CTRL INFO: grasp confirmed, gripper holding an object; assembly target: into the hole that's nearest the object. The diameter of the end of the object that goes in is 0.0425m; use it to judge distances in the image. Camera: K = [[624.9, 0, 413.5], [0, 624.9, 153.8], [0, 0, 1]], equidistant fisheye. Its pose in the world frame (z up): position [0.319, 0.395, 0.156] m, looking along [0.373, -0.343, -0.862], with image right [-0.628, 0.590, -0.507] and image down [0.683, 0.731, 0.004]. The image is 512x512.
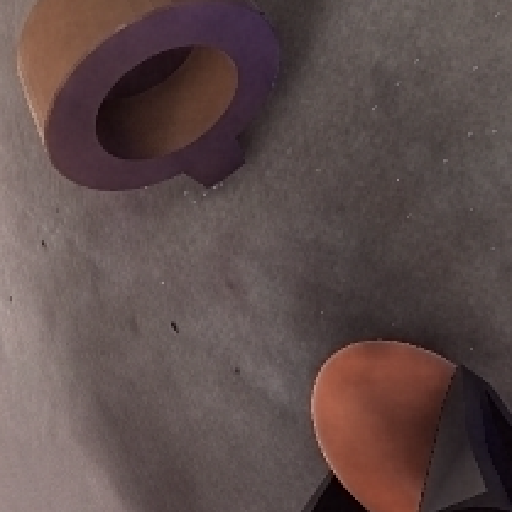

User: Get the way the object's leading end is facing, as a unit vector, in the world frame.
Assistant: [0.14, -0.98, 0.11]

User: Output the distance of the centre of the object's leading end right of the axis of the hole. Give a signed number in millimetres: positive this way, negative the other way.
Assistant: 0.8

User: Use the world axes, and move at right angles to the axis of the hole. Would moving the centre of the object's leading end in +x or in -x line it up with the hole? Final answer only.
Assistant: -x

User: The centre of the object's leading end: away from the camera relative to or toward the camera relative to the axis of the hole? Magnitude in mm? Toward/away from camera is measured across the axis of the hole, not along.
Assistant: Away, 19.8 mm

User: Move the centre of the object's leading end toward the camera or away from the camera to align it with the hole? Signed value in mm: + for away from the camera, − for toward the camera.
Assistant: -19.8

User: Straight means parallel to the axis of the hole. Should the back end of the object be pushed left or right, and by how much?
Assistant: Left, 10°

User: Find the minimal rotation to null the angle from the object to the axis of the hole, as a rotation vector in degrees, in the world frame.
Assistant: [6, 0, -8]
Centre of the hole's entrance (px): (168, 106)
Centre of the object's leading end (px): (330, 358)
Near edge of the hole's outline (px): (143, 61)
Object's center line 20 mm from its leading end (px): (385, 412)
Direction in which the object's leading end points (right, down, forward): [-0.72, -0.62, 0.30]
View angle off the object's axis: 80°
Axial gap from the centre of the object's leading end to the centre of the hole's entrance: 79.2 mm
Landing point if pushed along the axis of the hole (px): (190, 138)
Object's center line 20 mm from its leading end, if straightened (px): (375, 421)
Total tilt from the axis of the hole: 10°
